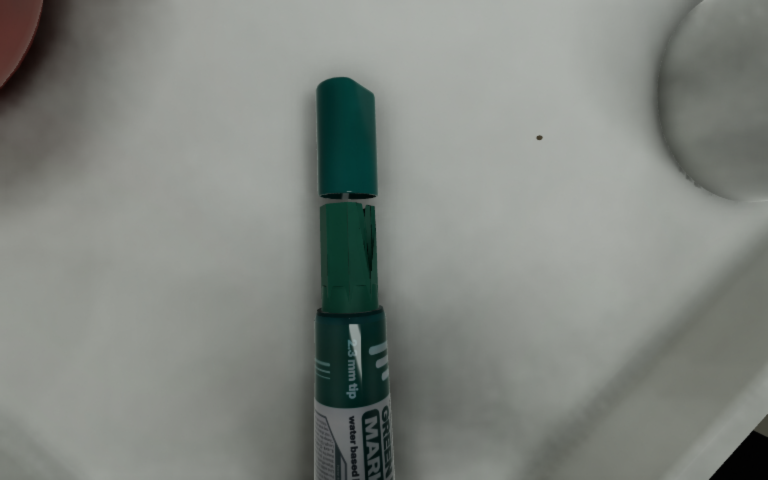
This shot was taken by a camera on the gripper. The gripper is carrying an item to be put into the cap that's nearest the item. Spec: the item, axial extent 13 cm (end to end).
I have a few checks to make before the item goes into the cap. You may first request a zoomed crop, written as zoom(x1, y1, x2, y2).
zoom(250, 180, 500, 430)
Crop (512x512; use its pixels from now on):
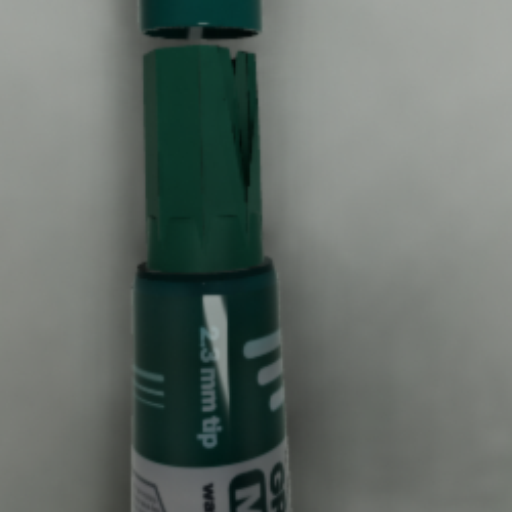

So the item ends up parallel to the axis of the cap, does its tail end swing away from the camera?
Yes

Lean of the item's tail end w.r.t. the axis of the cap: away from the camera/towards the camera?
Towards

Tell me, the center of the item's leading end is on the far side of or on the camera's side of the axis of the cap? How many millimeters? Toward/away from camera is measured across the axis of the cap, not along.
Can't tell exactly from this view: probably between 9.0 mm to the camera's side and 3.0 mm to the far side. A closer look or another angle would help.

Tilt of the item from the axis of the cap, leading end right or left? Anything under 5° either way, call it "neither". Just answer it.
neither

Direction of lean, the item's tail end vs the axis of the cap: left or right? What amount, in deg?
Right, 0.4°

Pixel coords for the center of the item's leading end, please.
(200, 54)

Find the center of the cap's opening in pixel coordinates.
(200, 33)

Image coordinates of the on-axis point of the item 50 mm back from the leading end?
(210, 423)

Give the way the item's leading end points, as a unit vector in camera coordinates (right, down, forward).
[-0.03, -1.00, 0.06]

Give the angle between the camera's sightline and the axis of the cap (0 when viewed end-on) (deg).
84.1°

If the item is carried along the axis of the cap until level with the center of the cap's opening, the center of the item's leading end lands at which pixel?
(199, 29)

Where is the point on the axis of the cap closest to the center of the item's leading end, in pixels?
(201, 57)
